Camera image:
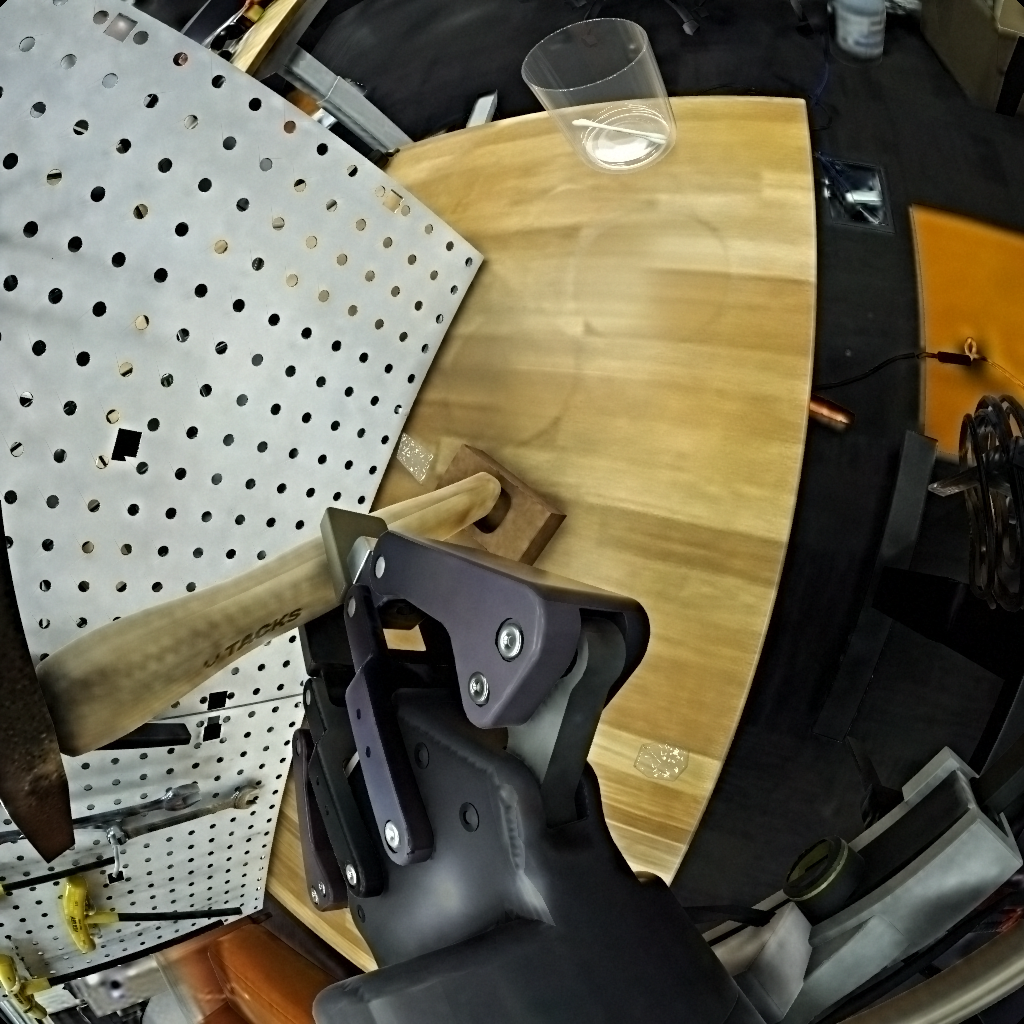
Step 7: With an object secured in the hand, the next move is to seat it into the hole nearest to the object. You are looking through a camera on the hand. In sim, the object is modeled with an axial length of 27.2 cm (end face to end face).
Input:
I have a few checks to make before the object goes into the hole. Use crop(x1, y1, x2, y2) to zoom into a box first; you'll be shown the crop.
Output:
crop(350, 400, 590, 640)
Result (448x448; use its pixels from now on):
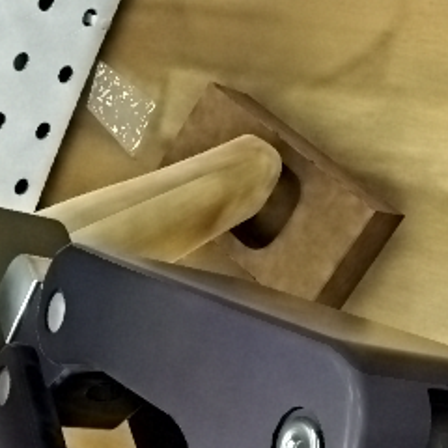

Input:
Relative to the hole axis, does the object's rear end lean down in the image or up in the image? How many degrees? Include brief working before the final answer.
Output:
Leading end at (247, 176)
50 mm back along its center line: (184, 206)
If it were straight, that would be at (153, 157)
The difference has a component of 42.4 px down in the image
At about 3.67 px/mm, that's 42.4 / 3.67 = 11.6 mm
Its rear end leans asin(11.6 / 50) = 13° that way, so its leading end points up in the image
Answer: 13° down

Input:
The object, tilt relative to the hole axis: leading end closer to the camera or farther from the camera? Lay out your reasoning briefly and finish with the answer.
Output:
Leading end at (247, 176)
50 mm back along its center line: (184, 206)
If it were straight, that would be at (153, 157)
The difference has a component of 33.3 px closer to the camera
At about 2.94 px/mm, that's 33.3 / 2.94 = 11.3 mm
Its rear end leans asin(11.3 / 50) = 13° that way, so its leading end points farther from the camera
Answer: Farther

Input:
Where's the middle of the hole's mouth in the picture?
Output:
(262, 203)

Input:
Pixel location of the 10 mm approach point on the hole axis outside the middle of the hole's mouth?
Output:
(247, 201)

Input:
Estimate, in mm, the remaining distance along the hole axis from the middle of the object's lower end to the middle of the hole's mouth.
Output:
12.2 mm
